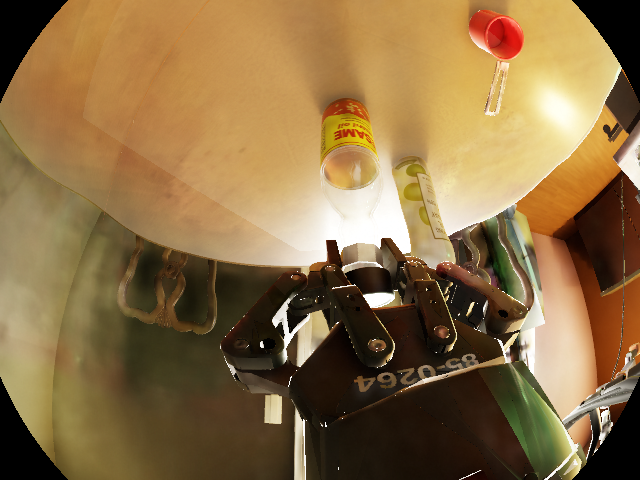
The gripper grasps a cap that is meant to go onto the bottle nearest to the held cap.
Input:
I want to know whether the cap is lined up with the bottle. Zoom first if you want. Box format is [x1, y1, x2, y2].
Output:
[310, 230, 410, 330]
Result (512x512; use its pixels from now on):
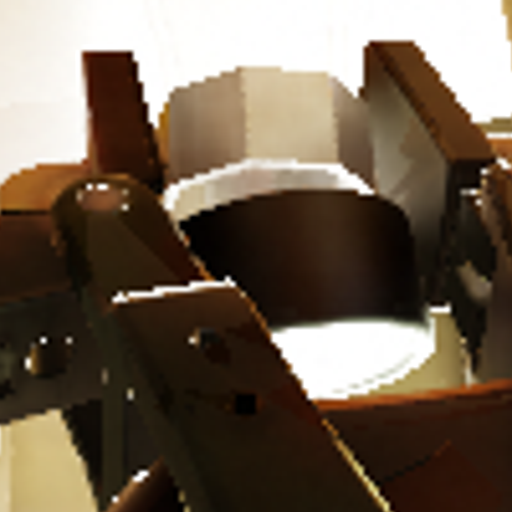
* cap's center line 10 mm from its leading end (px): (285, 319)
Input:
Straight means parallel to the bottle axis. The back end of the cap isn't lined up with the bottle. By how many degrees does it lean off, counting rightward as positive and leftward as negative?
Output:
+5°
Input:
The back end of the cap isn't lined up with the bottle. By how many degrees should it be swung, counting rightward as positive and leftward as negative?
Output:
-5°
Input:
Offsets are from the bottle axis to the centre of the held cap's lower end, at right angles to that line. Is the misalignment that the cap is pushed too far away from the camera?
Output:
No
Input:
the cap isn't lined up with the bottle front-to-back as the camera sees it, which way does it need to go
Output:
back, away from the camera
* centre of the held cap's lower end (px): (273, 245)
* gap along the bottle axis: 7.9 mm
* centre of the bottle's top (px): (266, 208)
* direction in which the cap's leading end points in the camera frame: [-0.07, -0.84, 0.54]
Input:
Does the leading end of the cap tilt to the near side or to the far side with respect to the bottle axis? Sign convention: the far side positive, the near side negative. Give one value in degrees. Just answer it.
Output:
1
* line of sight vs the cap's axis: 68 deg
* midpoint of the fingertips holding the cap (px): (243, 111)
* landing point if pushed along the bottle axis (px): (270, 189)
